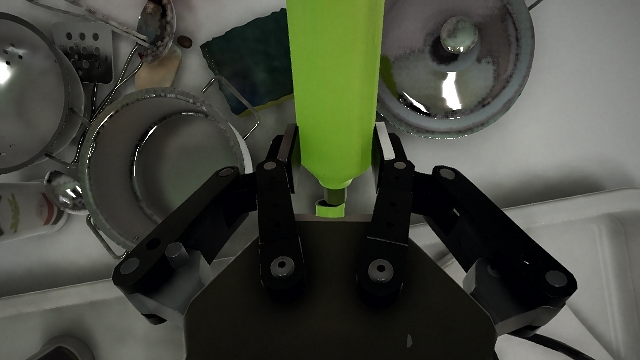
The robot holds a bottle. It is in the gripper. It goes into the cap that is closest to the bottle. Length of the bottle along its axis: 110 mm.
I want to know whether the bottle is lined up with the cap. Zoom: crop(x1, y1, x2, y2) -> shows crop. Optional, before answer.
crop(270, 130, 370, 230)
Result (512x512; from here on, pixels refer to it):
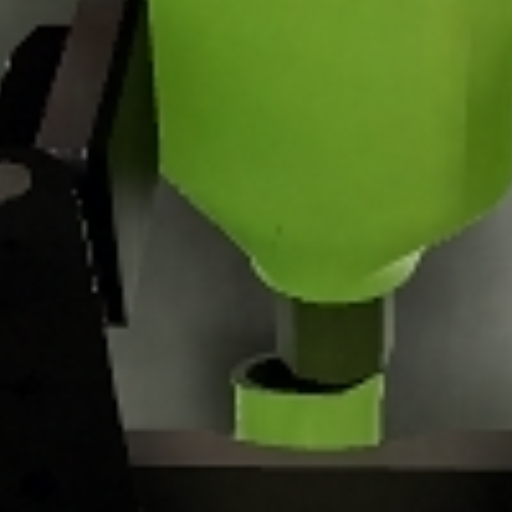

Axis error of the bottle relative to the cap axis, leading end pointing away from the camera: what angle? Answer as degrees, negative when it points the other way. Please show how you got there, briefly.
If it were straight, the bottle would be seen about 72° from end-on
It's seen about 52° from end-on
Its tail end leans 72 - 52 = 20° towards the camera, so its leading end points away from the camera
Final answer: 20

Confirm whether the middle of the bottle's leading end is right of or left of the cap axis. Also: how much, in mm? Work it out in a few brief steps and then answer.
Leading end at (335, 348), cap at (308, 372)
Gap along the axis ≈ 4.3 mm
Pushed straight in, it lands at (335, 381)
Its miss has a component of 27.6 px right
Scale that way ≈ 7.86 px/mm
Offset = 27.6 / 7.86 = 3.5 mm
Final answer: 3.5 mm right

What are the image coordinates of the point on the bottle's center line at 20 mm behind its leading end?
(334, 214)

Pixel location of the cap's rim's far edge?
(308, 353)

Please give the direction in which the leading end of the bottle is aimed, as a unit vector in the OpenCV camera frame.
[0.04, 0.82, 0.57]
